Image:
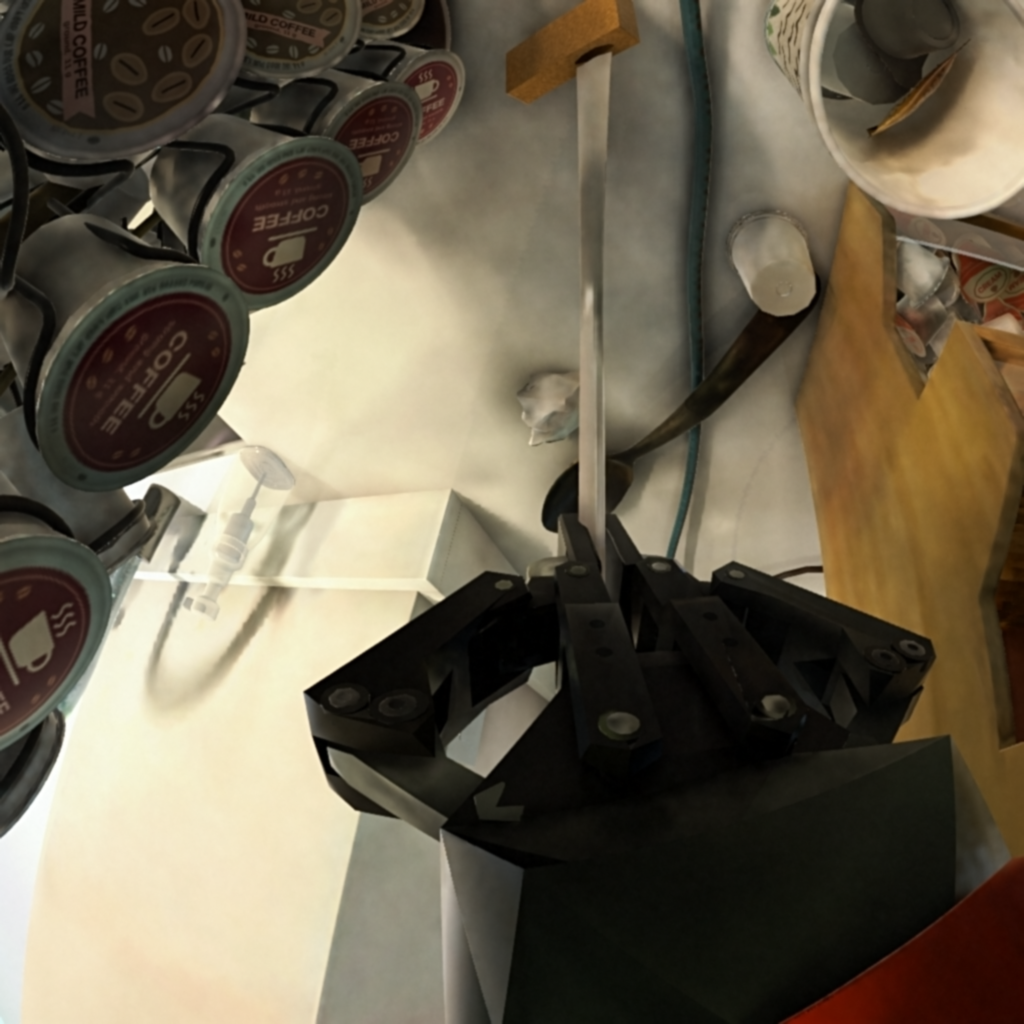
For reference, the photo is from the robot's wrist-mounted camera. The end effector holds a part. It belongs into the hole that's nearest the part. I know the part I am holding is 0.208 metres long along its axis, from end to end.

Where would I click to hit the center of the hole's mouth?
(592, 53)

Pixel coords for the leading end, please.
(593, 59)

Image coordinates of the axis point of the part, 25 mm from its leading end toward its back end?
(596, 107)

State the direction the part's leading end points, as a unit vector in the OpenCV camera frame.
[0.01, -1.00, -0.09]

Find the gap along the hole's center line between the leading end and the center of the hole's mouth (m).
0.0014

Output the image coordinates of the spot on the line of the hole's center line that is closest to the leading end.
(593, 56)

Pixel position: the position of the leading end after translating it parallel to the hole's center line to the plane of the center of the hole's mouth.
(592, 56)

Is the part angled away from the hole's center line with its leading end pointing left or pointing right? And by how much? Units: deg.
0.6° right

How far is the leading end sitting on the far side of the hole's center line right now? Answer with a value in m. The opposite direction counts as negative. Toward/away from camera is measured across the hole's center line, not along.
0.0016

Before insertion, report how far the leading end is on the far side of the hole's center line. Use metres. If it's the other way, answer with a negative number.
0.0016
